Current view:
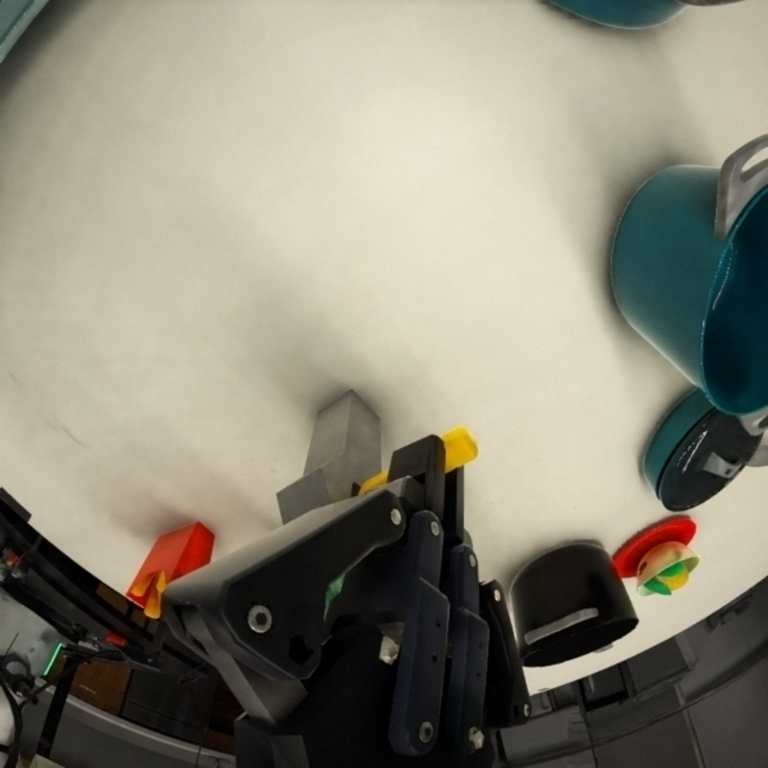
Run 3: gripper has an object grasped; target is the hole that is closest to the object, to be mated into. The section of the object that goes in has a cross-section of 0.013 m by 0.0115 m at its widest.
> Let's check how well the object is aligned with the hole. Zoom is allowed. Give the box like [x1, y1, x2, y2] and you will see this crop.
[310, 450, 410, 550]
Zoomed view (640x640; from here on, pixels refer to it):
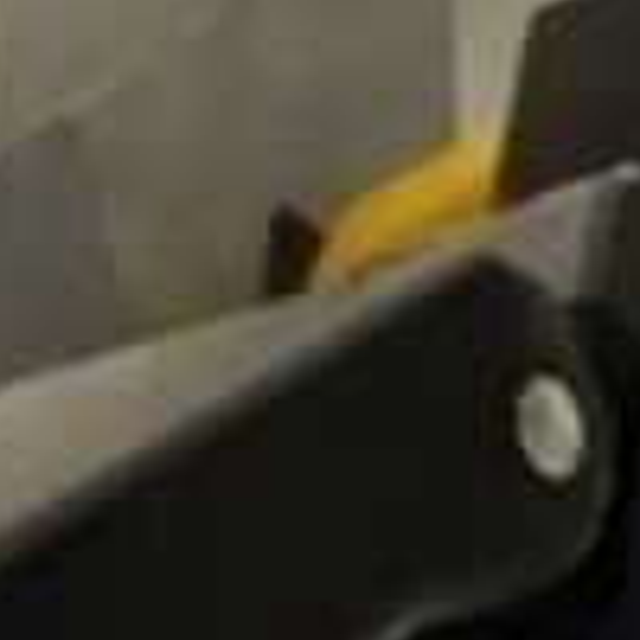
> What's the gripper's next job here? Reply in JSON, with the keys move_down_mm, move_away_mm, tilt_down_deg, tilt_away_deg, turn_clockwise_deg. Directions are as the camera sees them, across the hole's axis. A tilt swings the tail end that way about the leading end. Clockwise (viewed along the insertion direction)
{"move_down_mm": 0.6, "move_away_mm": -0.2, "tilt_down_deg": 1, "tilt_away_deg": -1, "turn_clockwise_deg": -20}
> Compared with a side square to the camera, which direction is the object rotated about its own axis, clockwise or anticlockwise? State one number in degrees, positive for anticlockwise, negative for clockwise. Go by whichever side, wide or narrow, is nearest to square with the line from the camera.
20
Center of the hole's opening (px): (335, 338)
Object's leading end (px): (351, 320)
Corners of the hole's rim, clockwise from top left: (267, 185), (407, 306), (405, 492), (254, 373)
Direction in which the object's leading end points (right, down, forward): [-0.79, 0.54, 0.29]
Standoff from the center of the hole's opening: 1.6 mm
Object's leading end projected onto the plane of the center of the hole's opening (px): (332, 330)
